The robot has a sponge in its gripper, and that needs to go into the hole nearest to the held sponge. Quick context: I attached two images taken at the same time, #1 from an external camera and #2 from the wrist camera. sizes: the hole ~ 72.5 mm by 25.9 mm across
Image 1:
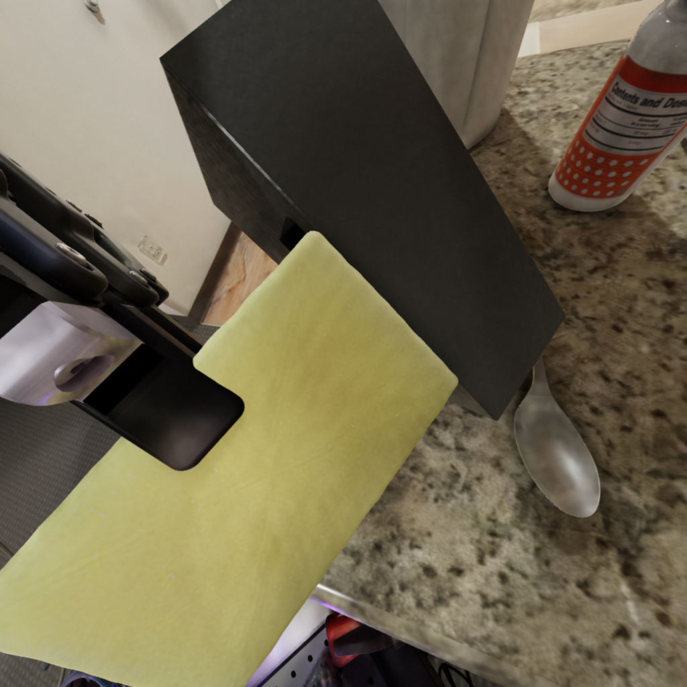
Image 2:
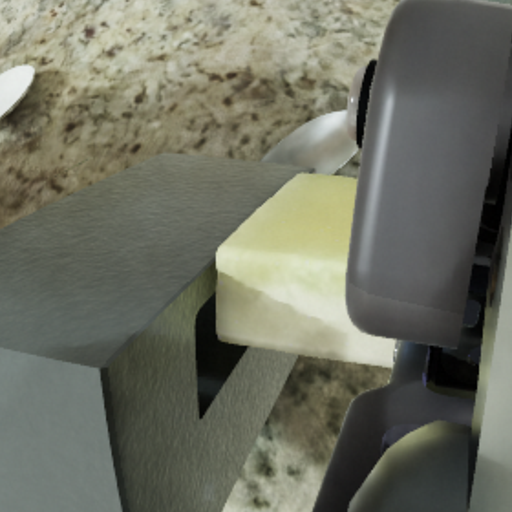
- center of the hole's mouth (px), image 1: (355, 301)
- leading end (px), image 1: (383, 313)
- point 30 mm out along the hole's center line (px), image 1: (305, 361)
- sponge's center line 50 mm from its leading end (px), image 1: (287, 432)
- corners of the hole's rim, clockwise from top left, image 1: (287, 213), (431, 364), (395, 354), (279, 240)
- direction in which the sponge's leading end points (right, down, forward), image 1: [0.63, -0.77, 0.15]
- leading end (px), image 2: (258, 242)
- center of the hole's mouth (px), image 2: (248, 302)
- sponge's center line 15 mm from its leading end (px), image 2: (314, 250)
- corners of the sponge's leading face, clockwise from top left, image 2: (210, 247), (294, 171), (290, 239), (212, 341)
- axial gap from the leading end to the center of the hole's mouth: 0.2 mm
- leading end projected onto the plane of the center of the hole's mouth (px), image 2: (257, 242)
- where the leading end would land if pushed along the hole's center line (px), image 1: (384, 312)
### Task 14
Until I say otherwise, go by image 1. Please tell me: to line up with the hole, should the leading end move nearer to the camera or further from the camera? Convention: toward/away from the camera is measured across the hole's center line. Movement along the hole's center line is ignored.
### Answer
further
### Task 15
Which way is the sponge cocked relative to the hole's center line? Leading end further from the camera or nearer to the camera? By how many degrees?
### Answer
0°
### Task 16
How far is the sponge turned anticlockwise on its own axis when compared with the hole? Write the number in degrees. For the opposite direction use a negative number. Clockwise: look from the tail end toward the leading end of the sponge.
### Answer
2
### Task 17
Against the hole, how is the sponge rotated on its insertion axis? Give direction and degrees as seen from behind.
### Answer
Anticlockwise 2°
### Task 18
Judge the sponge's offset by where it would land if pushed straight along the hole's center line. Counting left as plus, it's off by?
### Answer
-10.7 mm
